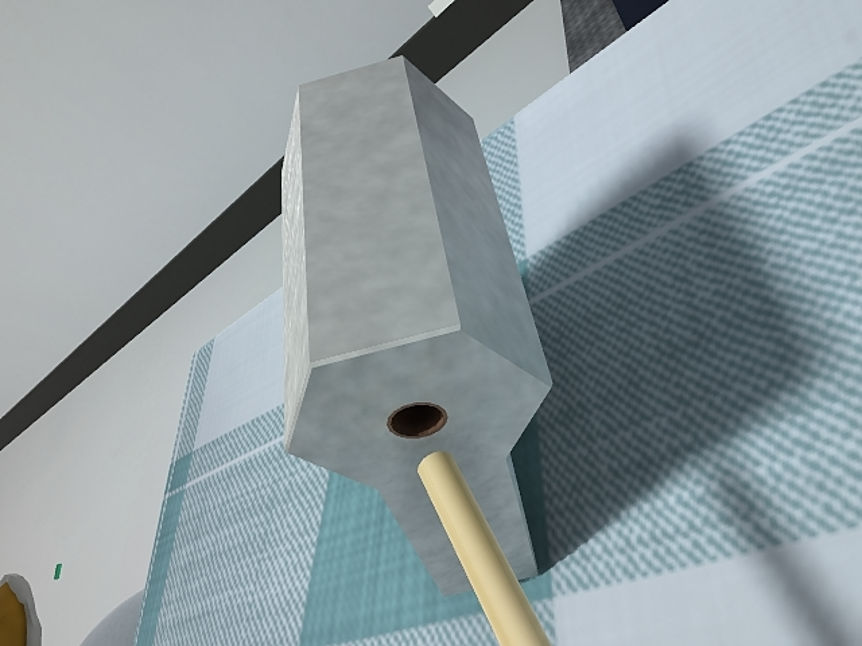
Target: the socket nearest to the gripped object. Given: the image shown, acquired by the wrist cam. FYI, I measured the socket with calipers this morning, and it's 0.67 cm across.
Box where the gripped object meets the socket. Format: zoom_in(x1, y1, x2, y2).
zoom_in(300, 370, 550, 620)
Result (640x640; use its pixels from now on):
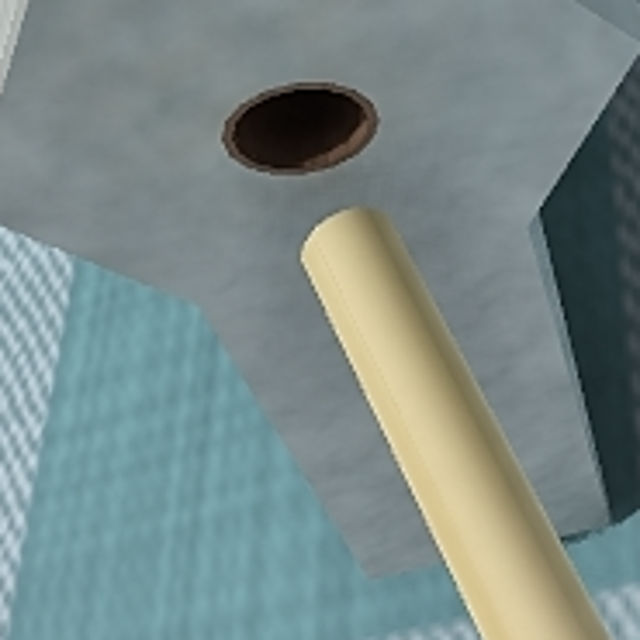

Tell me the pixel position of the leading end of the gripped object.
(343, 234)

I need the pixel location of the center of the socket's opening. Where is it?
(300, 129)

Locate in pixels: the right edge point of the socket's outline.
(369, 119)

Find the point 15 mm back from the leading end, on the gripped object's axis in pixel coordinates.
(468, 483)

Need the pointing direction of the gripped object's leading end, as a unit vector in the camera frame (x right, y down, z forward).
[-0.38, -0.64, 0.67]

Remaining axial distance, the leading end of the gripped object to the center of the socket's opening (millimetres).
3.0 mm

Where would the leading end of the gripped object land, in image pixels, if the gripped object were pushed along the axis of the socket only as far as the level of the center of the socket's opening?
(335, 184)

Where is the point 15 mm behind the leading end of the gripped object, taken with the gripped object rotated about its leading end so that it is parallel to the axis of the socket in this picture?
(388, 513)

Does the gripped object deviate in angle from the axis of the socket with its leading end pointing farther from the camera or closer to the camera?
farther

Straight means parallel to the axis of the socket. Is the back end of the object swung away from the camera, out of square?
No

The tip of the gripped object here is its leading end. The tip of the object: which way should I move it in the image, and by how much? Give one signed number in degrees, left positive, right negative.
-15°

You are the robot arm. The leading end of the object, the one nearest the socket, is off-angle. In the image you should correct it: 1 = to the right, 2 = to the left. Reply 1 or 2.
1

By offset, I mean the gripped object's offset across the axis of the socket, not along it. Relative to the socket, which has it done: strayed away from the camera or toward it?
away

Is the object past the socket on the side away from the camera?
Yes
